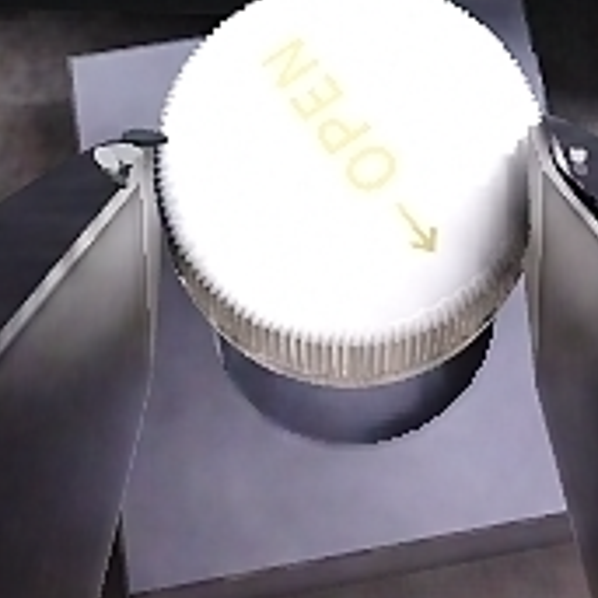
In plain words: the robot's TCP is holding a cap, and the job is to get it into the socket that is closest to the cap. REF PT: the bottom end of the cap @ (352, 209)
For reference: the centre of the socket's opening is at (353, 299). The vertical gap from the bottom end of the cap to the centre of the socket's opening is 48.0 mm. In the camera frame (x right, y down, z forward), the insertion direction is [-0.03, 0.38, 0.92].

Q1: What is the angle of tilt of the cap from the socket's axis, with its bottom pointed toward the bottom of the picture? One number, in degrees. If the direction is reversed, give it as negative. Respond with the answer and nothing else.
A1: 0.1

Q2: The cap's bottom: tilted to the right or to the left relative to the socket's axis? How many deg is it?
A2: left, 1.2°

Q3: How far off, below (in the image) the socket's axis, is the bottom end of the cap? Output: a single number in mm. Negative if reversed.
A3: 4
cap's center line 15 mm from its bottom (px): (350, 151)
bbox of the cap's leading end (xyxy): [172, 45, 530, 386]
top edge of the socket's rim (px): (357, 163)
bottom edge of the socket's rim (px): (350, 444)
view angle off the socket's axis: 14.1°
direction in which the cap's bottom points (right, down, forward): [-0.05, 0.38, 0.92]
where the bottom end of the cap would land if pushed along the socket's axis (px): (365, 337)
